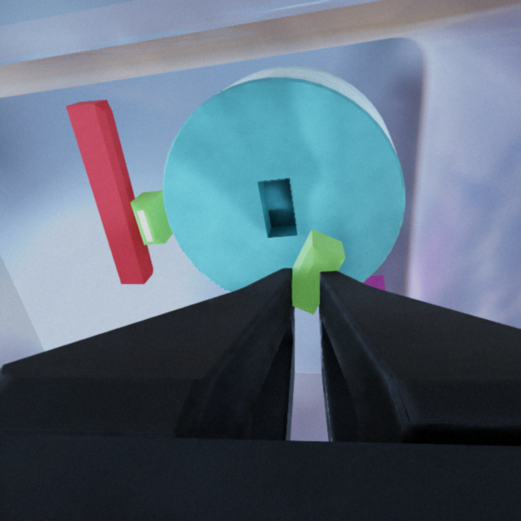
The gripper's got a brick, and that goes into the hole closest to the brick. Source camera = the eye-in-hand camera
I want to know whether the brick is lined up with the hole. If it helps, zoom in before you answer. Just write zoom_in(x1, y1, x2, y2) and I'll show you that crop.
zoom_in(200, 140, 410, 350)
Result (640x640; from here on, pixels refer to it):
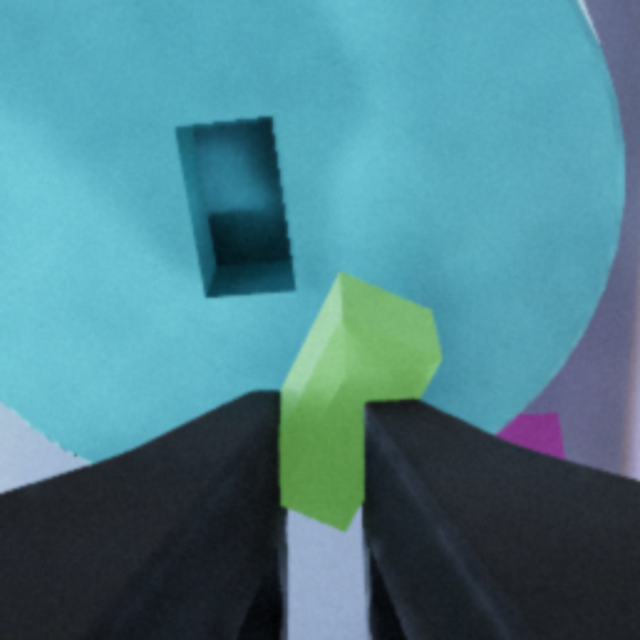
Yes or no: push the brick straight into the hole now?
No. Tilt the brick's rear end 3.0 degrees left and 7.1 degrees away from the camera, pivoting on its leading end. Roll it 31.5 degrees counterclockwise, as seen from its rear end. Shift the brick 11.8 mm left and 5.5 mm toward the camera. Then guide it straight in.
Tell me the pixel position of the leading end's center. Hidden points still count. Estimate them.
[341, 375]
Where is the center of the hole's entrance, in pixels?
[237, 211]
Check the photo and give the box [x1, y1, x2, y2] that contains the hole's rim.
[174, 116, 296, 298]
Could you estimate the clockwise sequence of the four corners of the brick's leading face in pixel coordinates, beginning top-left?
[340, 270], [432, 310], [343, 473], [257, 436]
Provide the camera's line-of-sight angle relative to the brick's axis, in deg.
24.0 degrees
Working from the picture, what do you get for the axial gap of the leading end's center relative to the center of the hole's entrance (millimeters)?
14.9 mm
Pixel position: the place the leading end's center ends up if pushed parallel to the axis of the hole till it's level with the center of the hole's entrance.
[352, 293]
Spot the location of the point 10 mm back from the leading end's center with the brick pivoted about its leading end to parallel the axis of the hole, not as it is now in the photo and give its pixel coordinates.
[333, 443]
